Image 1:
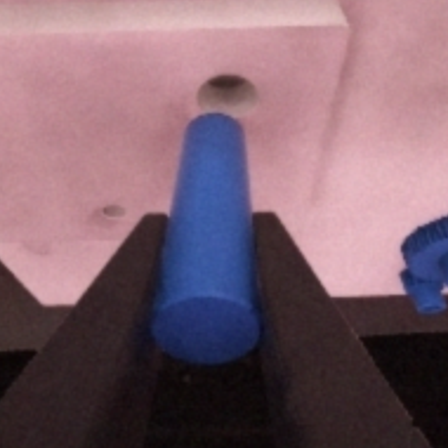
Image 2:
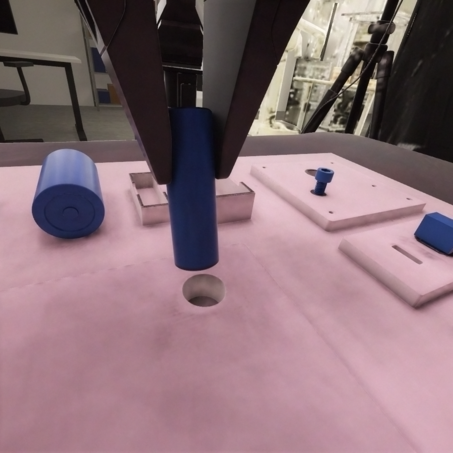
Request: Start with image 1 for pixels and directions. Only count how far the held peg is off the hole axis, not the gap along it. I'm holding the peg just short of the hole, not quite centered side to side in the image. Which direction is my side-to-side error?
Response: Leftward.

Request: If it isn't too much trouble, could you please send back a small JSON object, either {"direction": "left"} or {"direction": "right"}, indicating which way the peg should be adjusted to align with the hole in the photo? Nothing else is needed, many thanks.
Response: {"direction": "right"}

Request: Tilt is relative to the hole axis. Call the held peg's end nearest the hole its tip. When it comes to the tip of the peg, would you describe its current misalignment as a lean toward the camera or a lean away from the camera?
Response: Away

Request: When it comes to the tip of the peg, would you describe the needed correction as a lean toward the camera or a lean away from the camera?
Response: Toward

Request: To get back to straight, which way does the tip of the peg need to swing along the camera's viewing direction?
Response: Toward the camera
